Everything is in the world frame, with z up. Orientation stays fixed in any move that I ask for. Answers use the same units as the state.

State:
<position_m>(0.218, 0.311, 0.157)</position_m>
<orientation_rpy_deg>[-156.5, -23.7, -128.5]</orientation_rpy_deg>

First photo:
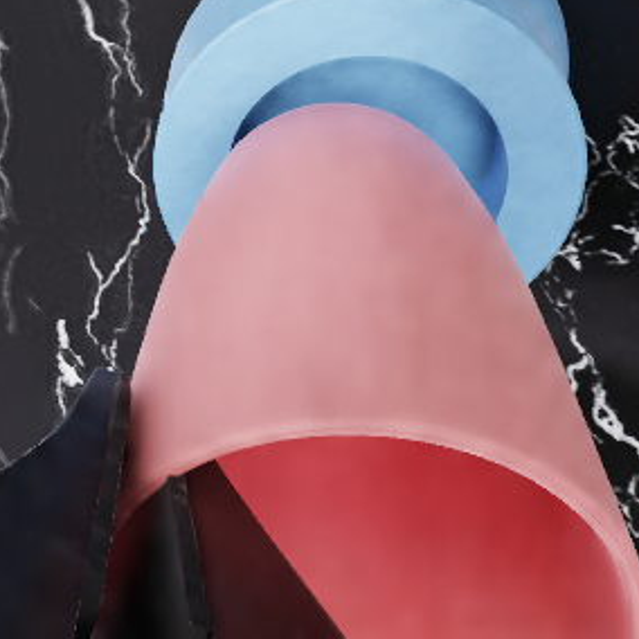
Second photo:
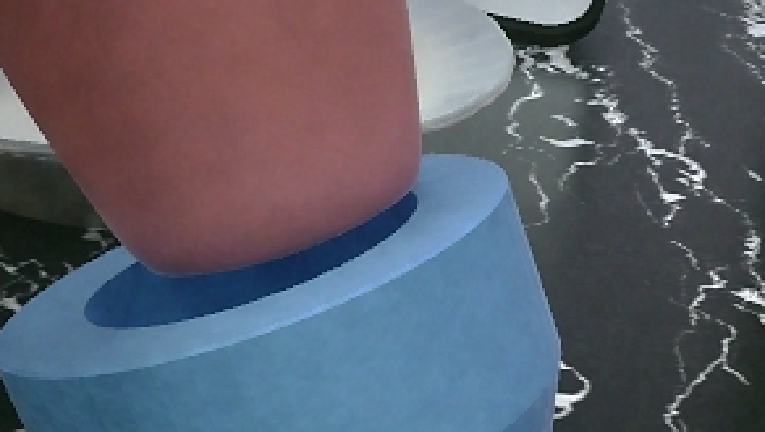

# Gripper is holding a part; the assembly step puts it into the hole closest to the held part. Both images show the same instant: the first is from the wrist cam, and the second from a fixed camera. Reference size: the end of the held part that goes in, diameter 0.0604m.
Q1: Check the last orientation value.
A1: [-156.5, -23.7, -128.5]
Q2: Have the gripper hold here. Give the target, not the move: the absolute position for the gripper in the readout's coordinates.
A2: (0.218, 0.311, 0.157)
